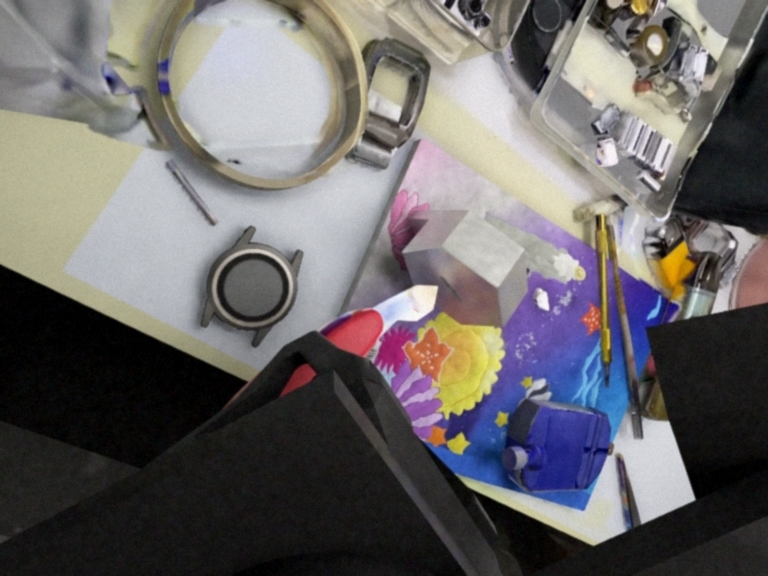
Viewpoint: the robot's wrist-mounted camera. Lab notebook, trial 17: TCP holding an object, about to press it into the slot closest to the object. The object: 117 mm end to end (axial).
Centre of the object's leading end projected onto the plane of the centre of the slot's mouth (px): (440, 282)
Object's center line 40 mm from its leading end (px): (368, 340)

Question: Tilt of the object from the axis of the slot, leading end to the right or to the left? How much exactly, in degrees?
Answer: Right, 13 deg
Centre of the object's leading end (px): (437, 286)
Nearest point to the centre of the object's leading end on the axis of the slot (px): (448, 293)
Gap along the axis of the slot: 2.3 mm
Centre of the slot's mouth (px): (451, 289)

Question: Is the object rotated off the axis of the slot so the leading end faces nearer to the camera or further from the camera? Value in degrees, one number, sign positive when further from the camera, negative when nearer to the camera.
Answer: +2

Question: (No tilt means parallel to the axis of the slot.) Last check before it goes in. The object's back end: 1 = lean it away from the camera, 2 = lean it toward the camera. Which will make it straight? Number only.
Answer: 1
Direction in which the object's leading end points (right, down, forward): [0.74, -0.54, 0.39]

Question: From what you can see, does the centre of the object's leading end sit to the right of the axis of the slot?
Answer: No

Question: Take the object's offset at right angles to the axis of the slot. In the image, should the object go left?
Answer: No
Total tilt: 13 deg
